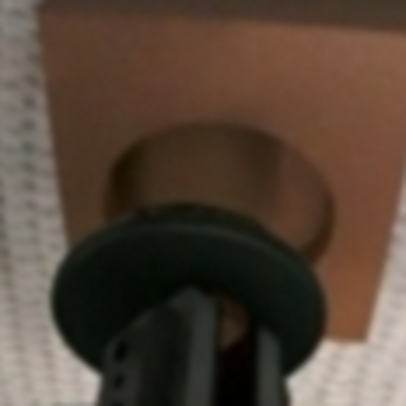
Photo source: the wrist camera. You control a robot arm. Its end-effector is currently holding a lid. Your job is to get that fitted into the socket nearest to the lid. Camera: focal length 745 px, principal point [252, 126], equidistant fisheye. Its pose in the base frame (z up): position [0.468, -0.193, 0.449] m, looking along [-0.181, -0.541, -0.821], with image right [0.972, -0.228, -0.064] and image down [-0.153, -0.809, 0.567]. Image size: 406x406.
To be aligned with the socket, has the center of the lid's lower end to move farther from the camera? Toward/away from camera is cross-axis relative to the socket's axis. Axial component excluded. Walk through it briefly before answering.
Leading end at [190, 283], socket at [217, 218]
Gap along the axis ≈ 29.0 mm
Pushed straight in, it lands at [205, 199]
Its miss has a component of 17.0 px closer to the camera
Scale that way ≈ 2.93 px/mm
Offset = 17.0 / 2.93 = 5.8 mm
So: yes
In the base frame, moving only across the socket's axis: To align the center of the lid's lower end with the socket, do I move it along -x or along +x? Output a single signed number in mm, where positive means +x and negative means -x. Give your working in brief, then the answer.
Move right ≈ 3.8 mm, along [0.93, -0.38, 0.00]
Move farther from the camera ≈ 5.8 mm, along [-0.38, -0.93, 0.00]
x: 3.8 × 0.93 + 5.8 × -0.38 = 1.3 mm
So: 1.3
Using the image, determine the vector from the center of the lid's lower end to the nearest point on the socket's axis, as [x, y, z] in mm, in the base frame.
[1.3, -6.8, 0.0]
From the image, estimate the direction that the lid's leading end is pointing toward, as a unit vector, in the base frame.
[-0.06, 0.02, -1.00]
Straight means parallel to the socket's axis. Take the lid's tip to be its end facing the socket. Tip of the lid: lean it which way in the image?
Right
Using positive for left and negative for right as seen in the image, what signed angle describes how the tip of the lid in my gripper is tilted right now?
3°
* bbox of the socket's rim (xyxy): [102, 121, 335, 297]
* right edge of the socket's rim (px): [332, 236]
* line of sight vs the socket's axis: 42°
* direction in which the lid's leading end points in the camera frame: [0.00, -0.57, 0.82]
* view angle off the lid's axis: 47°
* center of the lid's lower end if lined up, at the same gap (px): [204, 302]
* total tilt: 4°
